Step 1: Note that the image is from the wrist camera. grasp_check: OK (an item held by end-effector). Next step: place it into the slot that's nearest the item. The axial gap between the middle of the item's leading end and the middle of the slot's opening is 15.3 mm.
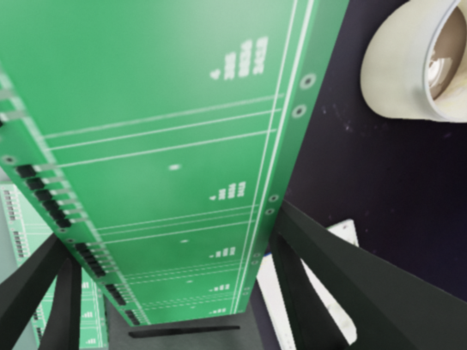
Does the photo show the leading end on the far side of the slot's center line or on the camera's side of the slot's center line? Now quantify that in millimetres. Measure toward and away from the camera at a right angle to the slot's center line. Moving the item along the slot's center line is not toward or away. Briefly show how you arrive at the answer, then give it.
Leading end at (186, 319), slot at (184, 330)
Gap along the axis ≈ 15.3 mm
Pushed straight in, it lands at (184, 327)
Its miss has a component of 2.6 px away from the camera
Scale that way ≈ 1.29 px/mm
Offset = 2.6 / 1.29 = 2.0 mm
So: far side, 2.0 mm

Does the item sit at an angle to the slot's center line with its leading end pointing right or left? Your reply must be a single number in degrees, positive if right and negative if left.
8

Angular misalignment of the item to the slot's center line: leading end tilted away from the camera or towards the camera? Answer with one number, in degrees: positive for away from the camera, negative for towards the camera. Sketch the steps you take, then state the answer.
Leading end at (186, 319)
50 mm back along its center line: (181, 291)
If it were straight, that would be at (196, 282)
The difference has a component of 11.8 px towards the camera
At about 1.55 px/mm, that's 11.8 / 1.55 = 7.6 mm
Its tail end leans asin(7.6 / 50) = 9° that way, so its leading end points away from the camera
So: 9

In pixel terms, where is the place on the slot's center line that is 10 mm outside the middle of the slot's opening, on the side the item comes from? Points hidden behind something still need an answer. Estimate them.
(186, 324)

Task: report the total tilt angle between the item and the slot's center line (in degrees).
12°
